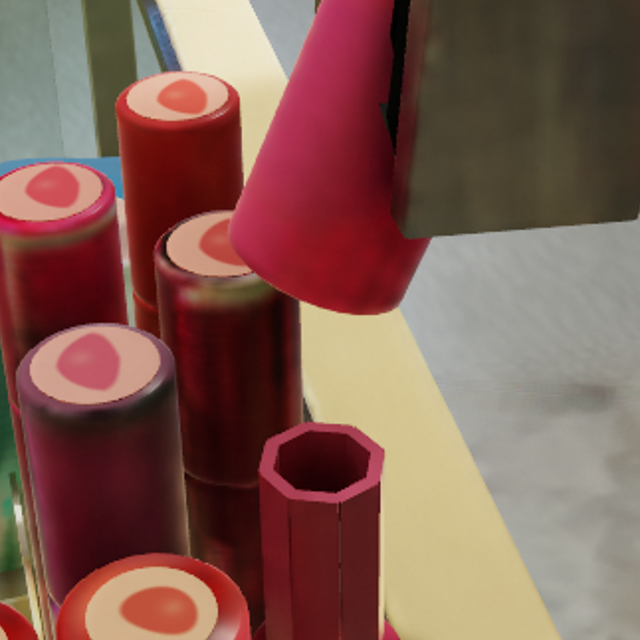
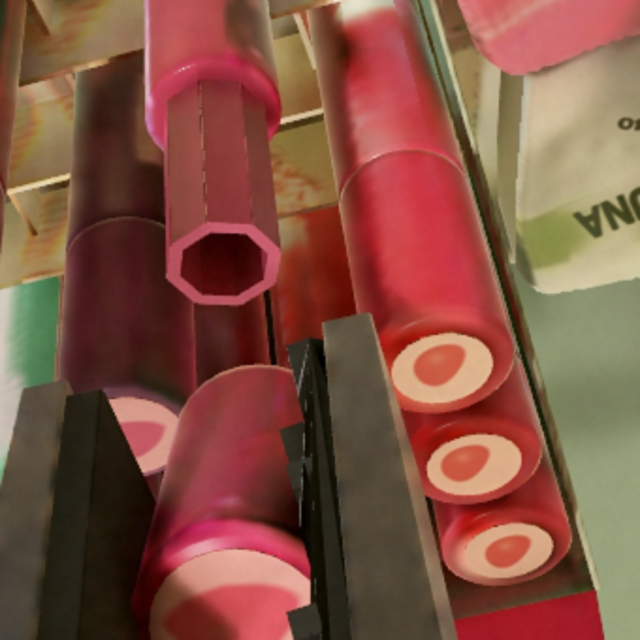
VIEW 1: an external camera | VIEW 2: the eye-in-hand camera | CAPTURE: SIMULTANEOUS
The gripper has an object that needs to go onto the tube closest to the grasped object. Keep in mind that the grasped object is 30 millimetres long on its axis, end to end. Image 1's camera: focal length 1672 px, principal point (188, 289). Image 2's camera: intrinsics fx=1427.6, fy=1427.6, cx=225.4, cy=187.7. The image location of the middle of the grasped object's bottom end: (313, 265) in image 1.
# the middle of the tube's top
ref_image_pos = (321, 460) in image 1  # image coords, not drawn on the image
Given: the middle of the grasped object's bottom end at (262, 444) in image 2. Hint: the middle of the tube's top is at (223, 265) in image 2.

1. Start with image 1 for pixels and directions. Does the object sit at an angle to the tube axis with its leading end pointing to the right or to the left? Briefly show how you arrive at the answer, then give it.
Leading end at (313, 265)
10 mm back along its center line: (356, 169)
If it were straight, that would be at (311, 168)
The difference has a component of 45.1 px to the right
At about 11.54 px/mm, that's 45.1 / 11.54 = 3.9 mm
Its back end leans asin(3.9 / 10) = 23° that way, so its leading end points to the left
So: left

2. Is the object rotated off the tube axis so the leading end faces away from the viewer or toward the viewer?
toward

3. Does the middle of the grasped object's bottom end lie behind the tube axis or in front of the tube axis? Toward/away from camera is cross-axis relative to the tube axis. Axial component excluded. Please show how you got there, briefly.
Image 1: leading end at (313, 265), tube at (321, 460)
Image 2: leading end at (262, 444), tube at (223, 265)
Let g be the gap along the axis, d the offset away from image 1's camera, and s the offset to the right in image 1
s ≈ -0.3 mm
In image 1 it looks 17.5 mm out along the axis: 0.77 g + 0.64 d = 17.5
In image 2 it looks 2.6 mm across the axis (right is positive): -1.0 d + 0.01 s = 2.6
Solving: g = 24.9 mm, d = -2.6 mm
So: in front

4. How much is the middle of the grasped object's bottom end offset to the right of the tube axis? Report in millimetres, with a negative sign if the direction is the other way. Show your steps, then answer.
Leading end at (313, 265), tube at (321, 460)
Gap along the axis ≈ 25.0 mm
Pushed straight on, it lands at (319, 477)
Its miss has a component of 3.1 px to the left
Scale that way ≈ 10.13 px/mm
Offset = 3.1 / 10.13 = 0.3 mm
So: -0.3
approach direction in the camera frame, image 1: [0.06, 0.83, 0.56]
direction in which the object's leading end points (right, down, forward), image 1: [-0.34, 0.83, 0.45]
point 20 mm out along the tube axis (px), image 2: (232, 404)
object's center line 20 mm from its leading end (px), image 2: (248, 556)
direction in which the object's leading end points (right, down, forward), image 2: [0.08, -0.29, 0.95]
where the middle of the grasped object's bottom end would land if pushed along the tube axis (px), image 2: (247, 265)

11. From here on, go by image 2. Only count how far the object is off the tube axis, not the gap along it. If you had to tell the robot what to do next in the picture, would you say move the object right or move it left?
I'd say move it left.

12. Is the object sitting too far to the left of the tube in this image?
No
